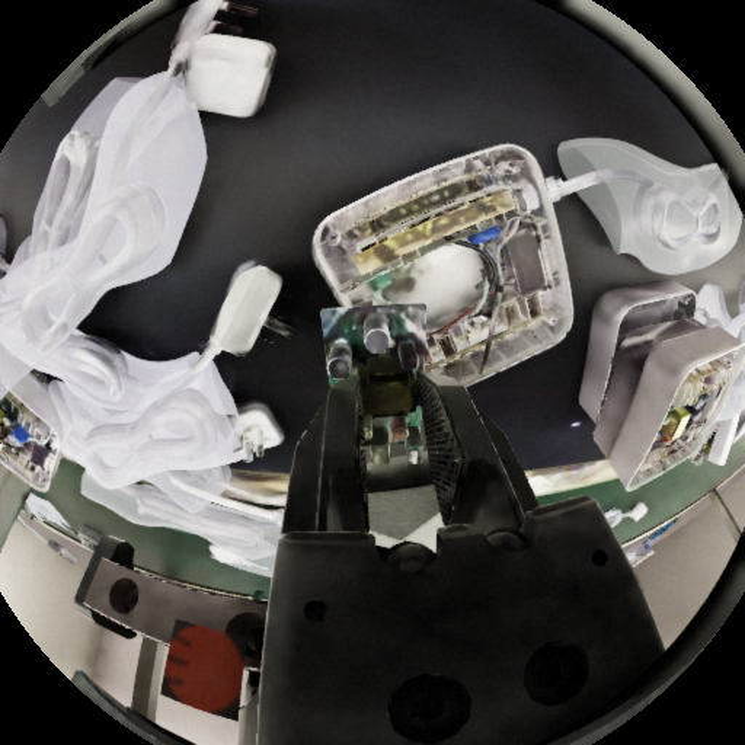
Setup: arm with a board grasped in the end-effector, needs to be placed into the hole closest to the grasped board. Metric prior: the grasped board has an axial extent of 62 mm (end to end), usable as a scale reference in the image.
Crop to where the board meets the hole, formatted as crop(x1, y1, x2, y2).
crop(250, 270, 500, 520)
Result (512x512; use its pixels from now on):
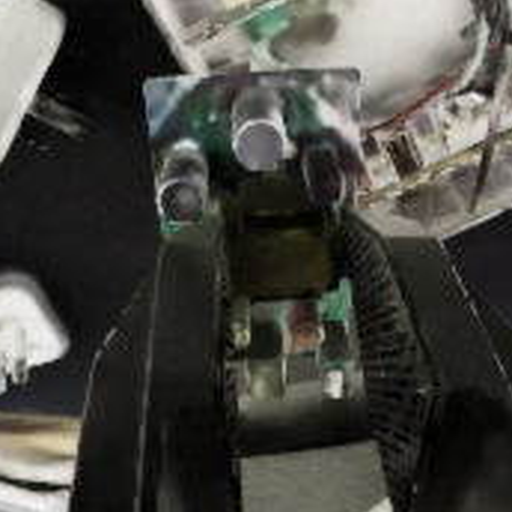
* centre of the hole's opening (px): x=291, y=418
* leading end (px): x=265, y=379
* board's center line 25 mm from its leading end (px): x=262, y=282
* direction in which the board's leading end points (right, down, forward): [0.04, 0.86, 0.51]
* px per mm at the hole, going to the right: 4.7
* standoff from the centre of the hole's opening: 9.4 mm
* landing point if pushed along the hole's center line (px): x=273, y=406
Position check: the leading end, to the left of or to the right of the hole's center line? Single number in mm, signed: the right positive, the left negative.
-3.1
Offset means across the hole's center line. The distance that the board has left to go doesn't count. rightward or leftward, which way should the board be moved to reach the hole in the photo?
rightward
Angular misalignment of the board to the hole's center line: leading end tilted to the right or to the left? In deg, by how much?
9 degrees left
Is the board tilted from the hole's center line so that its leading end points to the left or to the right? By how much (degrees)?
9 degrees left
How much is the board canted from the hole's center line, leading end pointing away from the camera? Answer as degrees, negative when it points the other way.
-2
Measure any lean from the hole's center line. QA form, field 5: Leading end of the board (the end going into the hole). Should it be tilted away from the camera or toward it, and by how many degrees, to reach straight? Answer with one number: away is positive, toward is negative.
2°
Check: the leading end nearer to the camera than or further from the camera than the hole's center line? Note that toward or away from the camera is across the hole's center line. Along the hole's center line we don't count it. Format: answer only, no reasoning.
further
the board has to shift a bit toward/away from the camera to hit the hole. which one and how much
toward, 4.4 mm
